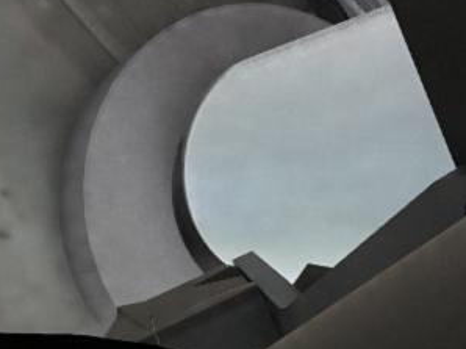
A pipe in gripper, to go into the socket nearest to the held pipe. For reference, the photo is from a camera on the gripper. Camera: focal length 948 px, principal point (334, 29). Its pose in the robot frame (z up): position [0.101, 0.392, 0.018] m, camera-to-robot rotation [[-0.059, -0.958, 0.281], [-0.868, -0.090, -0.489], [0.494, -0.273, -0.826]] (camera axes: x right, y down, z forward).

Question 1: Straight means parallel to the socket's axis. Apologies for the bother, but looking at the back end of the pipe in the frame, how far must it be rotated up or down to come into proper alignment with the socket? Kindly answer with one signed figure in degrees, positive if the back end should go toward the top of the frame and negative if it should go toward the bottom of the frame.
+5°

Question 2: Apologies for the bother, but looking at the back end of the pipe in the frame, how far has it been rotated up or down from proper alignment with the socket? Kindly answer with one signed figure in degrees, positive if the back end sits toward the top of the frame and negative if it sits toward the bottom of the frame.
-5°

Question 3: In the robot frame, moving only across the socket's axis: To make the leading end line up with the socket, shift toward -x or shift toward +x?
-x

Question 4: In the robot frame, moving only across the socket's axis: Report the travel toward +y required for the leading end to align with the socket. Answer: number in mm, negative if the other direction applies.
-1.4

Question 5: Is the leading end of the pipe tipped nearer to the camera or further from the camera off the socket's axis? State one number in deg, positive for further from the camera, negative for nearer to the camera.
0

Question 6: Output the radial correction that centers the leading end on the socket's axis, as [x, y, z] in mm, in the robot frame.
[-6.5, -1.4, 0.0]

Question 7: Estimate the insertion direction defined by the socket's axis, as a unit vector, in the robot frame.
[0.00, 0.00, -1.00]

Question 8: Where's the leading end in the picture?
(284, 165)

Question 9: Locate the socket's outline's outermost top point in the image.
(245, 80)

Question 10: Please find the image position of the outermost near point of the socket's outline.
(175, 222)

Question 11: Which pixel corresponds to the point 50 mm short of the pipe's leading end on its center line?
(368, 152)

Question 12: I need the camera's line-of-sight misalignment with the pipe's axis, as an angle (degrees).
29 degrees

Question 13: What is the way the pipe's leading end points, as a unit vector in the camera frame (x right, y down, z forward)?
[-0.52, 0.20, 0.83]

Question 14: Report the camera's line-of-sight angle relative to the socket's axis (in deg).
28 degrees

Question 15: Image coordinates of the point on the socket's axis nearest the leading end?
(288, 185)

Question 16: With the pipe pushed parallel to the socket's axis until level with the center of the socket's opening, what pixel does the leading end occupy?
(273, 169)

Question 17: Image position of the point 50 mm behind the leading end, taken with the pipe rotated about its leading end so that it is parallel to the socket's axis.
(363, 138)

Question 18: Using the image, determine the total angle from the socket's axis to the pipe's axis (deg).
5 degrees
